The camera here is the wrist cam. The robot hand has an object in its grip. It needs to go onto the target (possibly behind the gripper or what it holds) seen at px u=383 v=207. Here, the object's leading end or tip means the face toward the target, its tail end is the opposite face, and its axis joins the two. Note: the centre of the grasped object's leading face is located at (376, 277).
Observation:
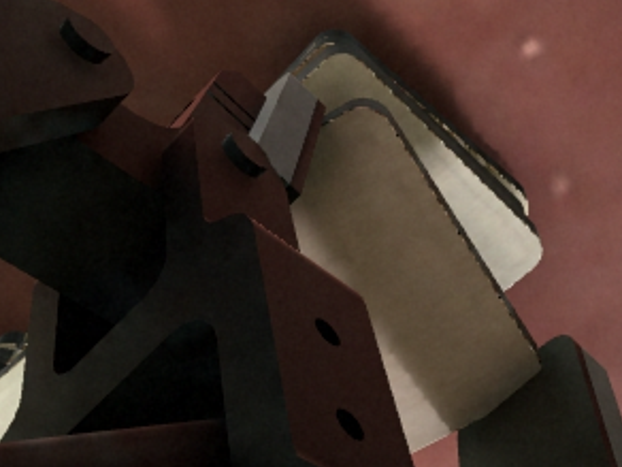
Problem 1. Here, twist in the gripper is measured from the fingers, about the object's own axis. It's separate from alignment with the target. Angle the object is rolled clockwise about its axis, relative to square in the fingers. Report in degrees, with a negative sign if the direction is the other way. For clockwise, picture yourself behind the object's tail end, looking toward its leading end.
14

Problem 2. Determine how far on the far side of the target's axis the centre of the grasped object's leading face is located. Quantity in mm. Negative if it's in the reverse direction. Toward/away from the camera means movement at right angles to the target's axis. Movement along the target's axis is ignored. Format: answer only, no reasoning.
0.8

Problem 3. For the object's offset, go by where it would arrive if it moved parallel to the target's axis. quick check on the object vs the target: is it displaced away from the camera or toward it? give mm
away from the camera, 0.8 mm

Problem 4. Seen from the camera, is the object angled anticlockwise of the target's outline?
No

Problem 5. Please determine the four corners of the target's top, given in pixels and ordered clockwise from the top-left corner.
(212, 162), (342, 40), (555, 252), (421, 359)

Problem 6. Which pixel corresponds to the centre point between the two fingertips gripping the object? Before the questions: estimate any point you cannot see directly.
(393, 279)

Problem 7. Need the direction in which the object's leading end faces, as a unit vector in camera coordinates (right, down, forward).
[0.09, -0.27, 0.96]

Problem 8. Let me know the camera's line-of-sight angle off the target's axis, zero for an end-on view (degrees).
24

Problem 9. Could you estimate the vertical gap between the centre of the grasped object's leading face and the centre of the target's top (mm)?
22.3

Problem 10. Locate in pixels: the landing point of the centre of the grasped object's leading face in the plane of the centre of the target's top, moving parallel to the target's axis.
(380, 212)
